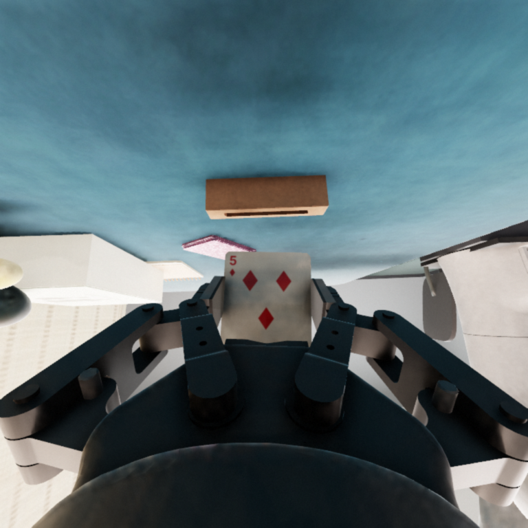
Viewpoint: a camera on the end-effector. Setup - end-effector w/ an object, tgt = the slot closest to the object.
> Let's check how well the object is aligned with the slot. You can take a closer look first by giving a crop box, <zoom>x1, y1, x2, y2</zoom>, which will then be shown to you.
<zoom>200, 140, 420, 360</zoom>
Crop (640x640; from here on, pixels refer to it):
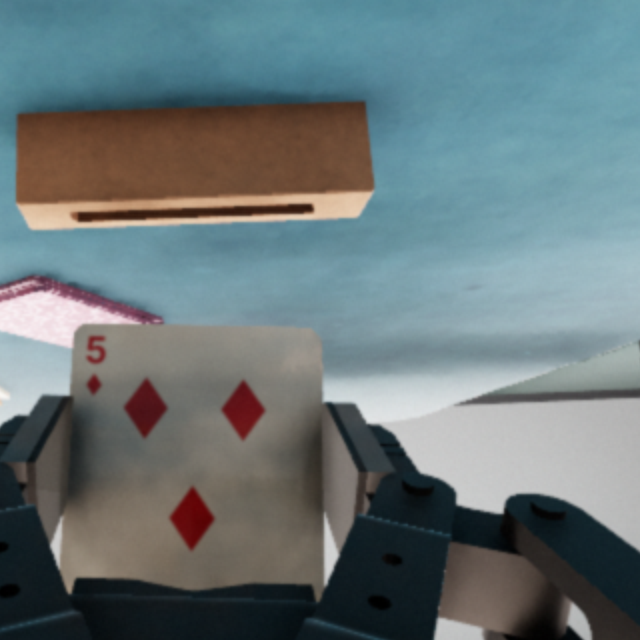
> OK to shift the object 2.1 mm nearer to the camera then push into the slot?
Not yet. Swing the object's back end 4° to the right, pivoting on its leading end. Then make that move, and guide it straight in.
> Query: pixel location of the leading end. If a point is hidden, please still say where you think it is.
[198, 326]
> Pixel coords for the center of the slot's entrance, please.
[193, 212]
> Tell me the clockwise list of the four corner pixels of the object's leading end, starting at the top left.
[77, 321], [320, 326], [316, 331], [81, 326]
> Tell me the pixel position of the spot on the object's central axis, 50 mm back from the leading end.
[193, 547]
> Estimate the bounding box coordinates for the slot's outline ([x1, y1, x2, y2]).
[69, 204, 313, 221]
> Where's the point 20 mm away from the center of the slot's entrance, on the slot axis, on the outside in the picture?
[197, 292]
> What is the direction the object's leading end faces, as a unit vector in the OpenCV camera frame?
[0.03, -0.98, 0.20]
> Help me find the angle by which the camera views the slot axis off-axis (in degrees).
65°
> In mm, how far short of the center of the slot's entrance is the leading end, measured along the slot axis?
27.7 mm
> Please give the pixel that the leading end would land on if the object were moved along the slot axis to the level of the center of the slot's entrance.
[193, 216]
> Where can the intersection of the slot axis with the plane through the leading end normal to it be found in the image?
[199, 324]
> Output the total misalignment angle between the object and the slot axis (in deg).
4°
